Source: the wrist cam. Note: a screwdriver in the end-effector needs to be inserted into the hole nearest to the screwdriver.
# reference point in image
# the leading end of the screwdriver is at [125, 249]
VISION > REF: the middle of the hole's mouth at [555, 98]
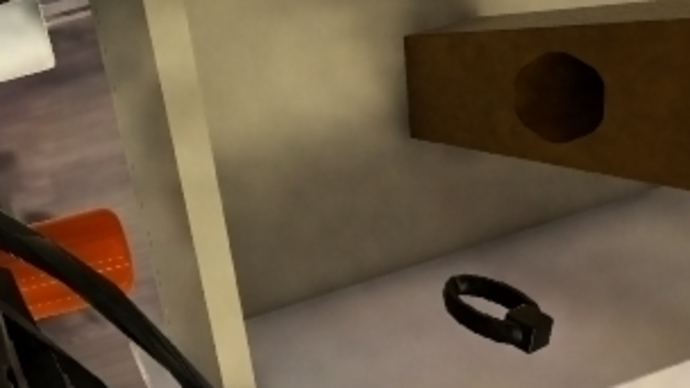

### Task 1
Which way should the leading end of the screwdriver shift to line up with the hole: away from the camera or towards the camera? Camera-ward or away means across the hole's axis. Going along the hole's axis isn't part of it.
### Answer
away
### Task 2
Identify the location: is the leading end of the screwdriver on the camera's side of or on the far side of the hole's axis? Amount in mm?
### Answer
camera's side, 3.3 mm
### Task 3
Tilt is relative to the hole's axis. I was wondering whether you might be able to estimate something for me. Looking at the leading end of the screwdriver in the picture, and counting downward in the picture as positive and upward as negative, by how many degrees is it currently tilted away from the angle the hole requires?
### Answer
+2°
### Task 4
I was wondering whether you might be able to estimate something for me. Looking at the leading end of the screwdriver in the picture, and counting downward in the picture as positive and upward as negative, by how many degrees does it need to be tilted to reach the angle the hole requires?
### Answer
-2°
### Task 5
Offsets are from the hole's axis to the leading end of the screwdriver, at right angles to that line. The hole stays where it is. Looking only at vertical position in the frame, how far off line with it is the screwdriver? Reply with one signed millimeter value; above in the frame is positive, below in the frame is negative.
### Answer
-10.4 mm
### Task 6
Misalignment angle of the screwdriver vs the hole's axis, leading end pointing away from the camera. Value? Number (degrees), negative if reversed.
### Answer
-1
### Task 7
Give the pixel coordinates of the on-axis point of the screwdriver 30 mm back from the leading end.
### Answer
[33, 271]
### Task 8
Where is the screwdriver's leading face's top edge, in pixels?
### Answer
[115, 209]
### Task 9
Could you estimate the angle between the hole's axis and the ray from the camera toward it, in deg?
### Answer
43°
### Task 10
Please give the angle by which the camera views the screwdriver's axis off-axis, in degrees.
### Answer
83°
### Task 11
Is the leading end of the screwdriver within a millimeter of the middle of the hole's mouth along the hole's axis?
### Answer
no
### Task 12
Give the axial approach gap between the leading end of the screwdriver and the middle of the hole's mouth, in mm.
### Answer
164.2 mm
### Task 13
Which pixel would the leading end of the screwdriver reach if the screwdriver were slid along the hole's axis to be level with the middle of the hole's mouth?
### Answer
[574, 123]
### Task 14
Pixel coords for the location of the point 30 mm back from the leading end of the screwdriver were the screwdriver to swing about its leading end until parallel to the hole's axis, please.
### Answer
[34, 275]
